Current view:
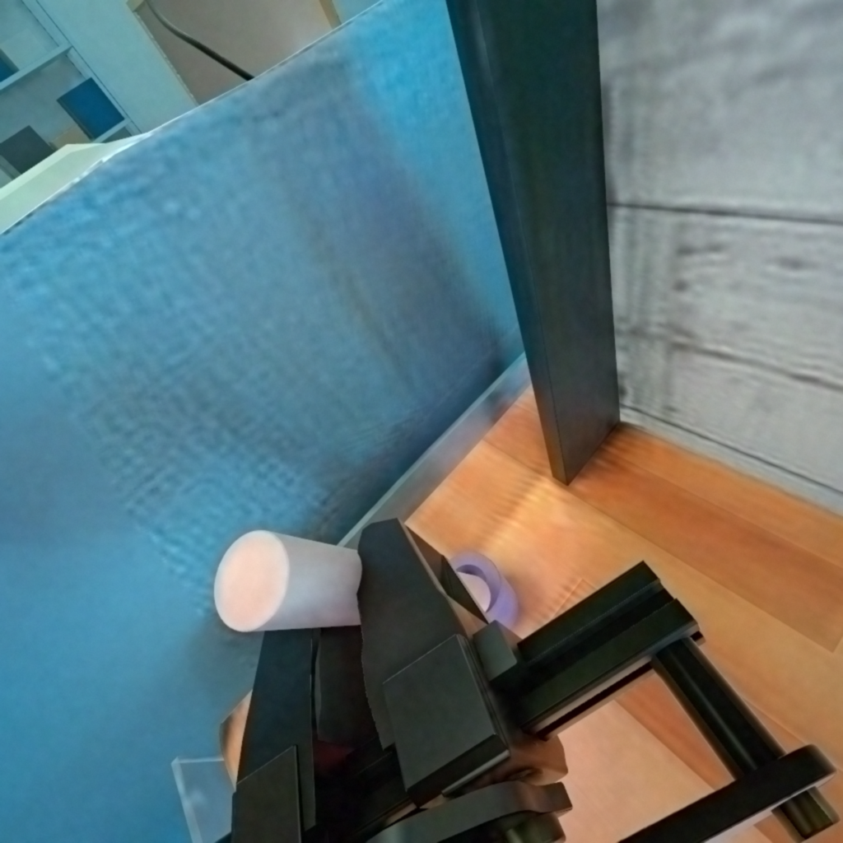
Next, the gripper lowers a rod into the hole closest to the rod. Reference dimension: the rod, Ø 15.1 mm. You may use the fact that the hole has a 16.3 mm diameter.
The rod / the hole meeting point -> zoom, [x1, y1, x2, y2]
[410, 560, 530, 680]
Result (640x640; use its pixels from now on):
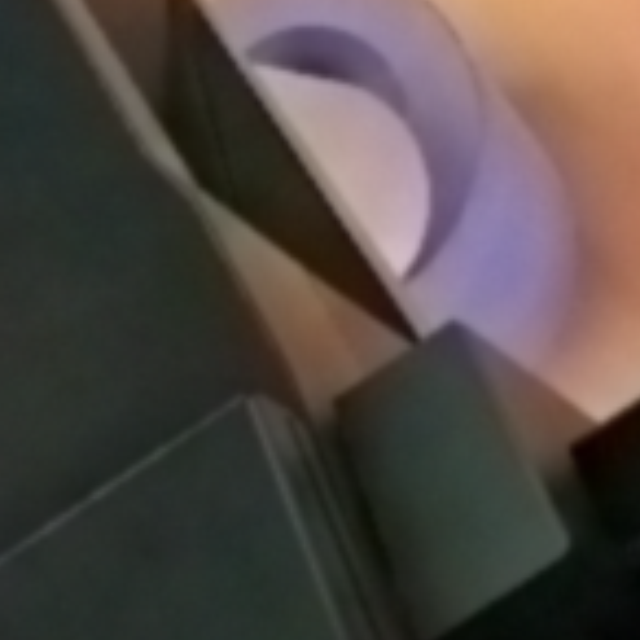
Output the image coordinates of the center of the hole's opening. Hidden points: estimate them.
(305, 133)
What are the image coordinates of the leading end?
(327, 193)
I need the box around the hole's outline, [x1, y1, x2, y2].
[202, 25, 411, 247]
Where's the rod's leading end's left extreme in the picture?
(228, 205)
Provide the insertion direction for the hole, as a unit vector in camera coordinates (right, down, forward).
[0.37, 0.58, 0.73]
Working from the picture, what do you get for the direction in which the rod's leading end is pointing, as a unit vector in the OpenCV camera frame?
[0.40, 0.36, 0.84]
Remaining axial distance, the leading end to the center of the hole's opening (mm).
4.3 mm
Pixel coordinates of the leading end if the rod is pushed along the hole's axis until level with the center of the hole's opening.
(344, 210)
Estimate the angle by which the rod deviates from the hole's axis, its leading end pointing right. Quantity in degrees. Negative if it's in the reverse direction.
2
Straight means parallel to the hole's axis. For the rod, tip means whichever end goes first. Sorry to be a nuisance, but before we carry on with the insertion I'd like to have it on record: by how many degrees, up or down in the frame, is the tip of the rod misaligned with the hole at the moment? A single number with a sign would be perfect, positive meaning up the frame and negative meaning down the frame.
+14°
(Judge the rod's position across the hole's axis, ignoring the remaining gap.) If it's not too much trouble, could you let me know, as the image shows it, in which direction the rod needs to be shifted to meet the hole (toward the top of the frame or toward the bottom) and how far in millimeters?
Toward the top of the frame, 5.9 mm
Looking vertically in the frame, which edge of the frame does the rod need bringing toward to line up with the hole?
The top edge
